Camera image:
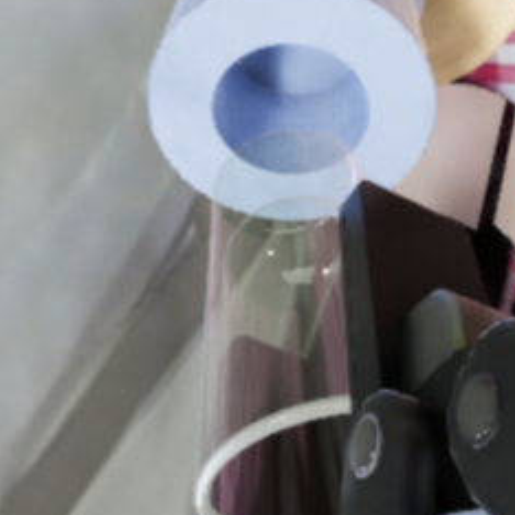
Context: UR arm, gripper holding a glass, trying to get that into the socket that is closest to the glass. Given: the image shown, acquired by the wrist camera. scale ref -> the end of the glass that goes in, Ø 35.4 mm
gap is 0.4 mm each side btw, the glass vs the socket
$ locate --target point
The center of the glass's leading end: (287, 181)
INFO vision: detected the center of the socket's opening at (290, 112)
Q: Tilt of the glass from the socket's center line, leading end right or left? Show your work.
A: Leading end at (287, 181)
50 mm back along its center line: (331, 438)
If it were straight, that would be at (272, 422)
The difference has a component of 60.3 px right
At about 7.01 px/mm, that's 60.3 / 7.01 = 8.6 mm
Its back end leans asin(8.6 / 50) = 10° that way, so its leading end points left
Answer: Left
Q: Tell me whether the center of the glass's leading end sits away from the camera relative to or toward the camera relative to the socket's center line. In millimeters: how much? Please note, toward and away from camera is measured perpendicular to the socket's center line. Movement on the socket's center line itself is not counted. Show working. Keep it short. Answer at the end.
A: Leading end at (287, 181), socket at (290, 112)
Gap along the axis ≈ 20.2 mm
Pushed straight in, it lands at (290, 121)
Its miss has a component of 9.4 px away from the camera
Scale that way ≈ 3.59 px/mm
Offset = 9.4 / 3.59 = 2.6 mm
Answer: Away, 2.6 mm
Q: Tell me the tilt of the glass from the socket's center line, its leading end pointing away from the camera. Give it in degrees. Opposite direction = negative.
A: -5
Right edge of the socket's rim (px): (369, 117)
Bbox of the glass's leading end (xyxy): [213, 125, 358, 231]
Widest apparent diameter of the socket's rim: 158 px
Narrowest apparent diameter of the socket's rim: 130 px
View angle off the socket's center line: 36°
